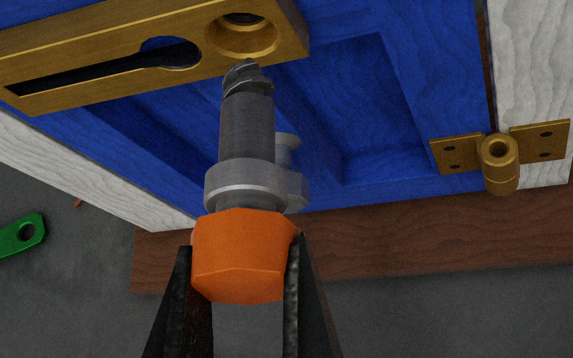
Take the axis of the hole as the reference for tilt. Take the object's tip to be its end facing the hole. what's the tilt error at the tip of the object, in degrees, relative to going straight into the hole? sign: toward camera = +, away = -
-7.5°
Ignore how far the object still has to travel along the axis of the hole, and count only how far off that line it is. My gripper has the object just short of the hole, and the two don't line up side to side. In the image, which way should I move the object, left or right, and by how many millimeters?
Left, 1.7 mm
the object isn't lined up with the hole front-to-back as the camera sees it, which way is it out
forward, toward the camera
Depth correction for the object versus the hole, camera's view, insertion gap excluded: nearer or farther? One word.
farther
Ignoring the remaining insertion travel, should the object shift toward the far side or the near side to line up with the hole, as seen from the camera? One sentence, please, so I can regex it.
It should shift toward the far side.
